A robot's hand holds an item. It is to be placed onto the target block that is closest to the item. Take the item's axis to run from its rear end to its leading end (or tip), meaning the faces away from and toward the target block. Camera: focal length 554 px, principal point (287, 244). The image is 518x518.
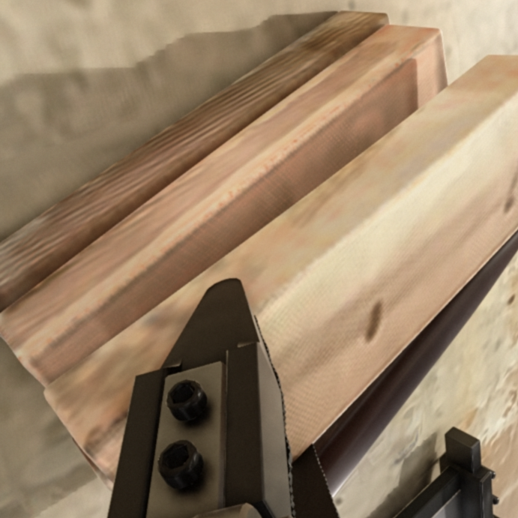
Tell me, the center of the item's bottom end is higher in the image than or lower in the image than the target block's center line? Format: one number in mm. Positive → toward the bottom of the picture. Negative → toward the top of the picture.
1.0
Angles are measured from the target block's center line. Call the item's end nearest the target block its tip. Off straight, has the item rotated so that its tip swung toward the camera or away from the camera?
Away from the camera
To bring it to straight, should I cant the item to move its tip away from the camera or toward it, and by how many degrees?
Tip toward the camera, 3°
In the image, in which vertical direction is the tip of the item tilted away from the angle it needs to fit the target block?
Down
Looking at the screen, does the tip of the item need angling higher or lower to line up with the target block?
Higher
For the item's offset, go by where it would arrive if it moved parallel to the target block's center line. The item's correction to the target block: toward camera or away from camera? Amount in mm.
Toward camera, 2.2 mm.
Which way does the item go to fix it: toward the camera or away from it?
Toward the camera, 2.2 mm.
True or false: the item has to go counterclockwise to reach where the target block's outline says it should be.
True.
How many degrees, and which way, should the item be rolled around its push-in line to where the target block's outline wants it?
4° counterclockwise.
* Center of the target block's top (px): (297, 225)
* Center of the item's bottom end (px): (337, 247)
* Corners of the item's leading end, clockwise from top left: (38, 389), (486, 50), (498, 171), (139, 508)
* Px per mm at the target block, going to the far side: 2.3
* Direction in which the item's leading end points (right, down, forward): [-0.65, -0.26, 0.71]
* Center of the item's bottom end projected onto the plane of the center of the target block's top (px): (300, 230)
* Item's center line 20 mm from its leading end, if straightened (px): (394, 273)
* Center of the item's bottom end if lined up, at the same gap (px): (334, 241)
